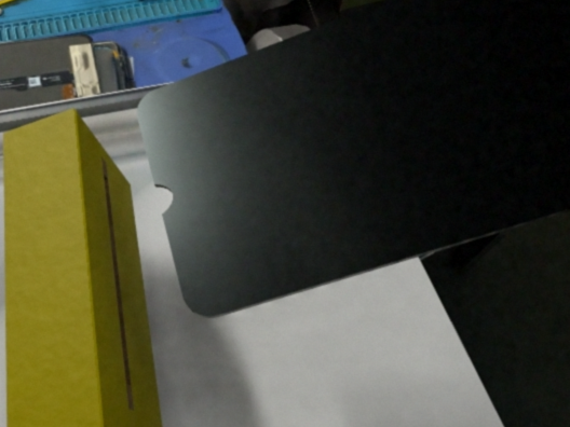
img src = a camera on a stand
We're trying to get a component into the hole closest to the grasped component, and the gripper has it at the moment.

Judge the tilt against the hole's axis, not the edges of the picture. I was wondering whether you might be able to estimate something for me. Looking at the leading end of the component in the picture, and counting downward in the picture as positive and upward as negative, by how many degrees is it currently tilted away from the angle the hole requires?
+3°
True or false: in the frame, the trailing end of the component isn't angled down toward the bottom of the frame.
True
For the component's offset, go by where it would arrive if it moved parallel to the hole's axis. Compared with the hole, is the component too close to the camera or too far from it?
Too close
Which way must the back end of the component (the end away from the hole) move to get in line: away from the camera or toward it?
Toward it
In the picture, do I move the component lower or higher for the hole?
Move it lower in the picture.
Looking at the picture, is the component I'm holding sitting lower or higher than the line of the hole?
higher
